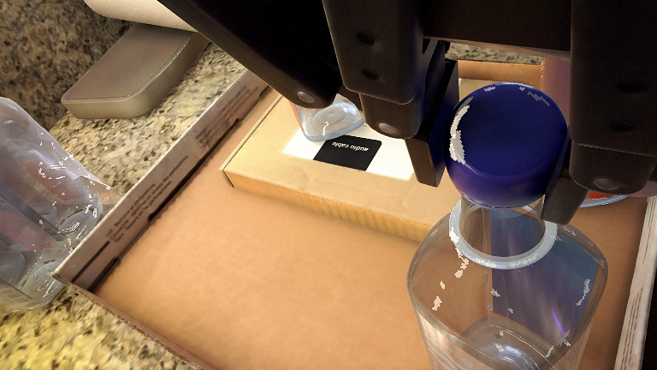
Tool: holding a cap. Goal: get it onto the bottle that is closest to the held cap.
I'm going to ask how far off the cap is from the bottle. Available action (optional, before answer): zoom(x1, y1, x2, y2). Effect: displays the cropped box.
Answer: zoom(340, 60, 580, 300)
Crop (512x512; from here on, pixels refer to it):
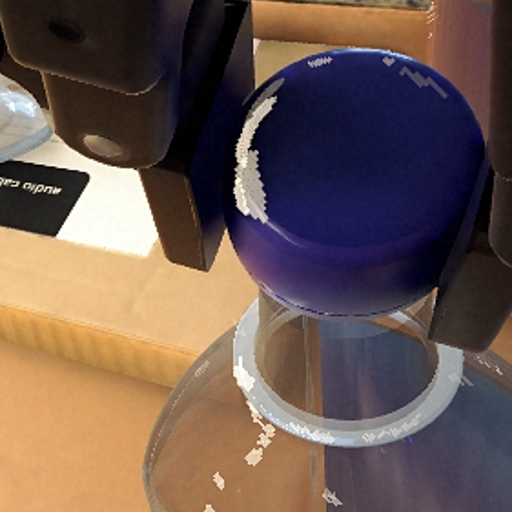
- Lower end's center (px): [343, 219]
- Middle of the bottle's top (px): [342, 272]
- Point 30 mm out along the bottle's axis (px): [341, 108]
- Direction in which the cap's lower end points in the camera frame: [0.31, 0.34, 0.89]
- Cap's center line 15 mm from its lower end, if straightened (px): [342, 136]
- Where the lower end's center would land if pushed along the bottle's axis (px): [343, 262]

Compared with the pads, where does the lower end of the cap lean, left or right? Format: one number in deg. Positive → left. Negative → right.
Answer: -1.4

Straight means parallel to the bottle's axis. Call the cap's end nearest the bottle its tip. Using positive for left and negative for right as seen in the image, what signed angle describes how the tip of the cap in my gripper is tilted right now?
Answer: 2.2°

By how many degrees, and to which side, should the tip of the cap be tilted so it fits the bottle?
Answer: 2.2° to the right

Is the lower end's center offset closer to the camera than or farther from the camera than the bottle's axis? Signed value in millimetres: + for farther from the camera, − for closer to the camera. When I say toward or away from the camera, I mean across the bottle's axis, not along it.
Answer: 1.8

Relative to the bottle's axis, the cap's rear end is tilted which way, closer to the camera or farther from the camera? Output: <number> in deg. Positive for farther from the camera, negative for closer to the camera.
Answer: -21.0

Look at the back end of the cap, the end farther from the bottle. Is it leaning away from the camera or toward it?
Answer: Toward it
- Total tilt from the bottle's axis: 21.1 degrees
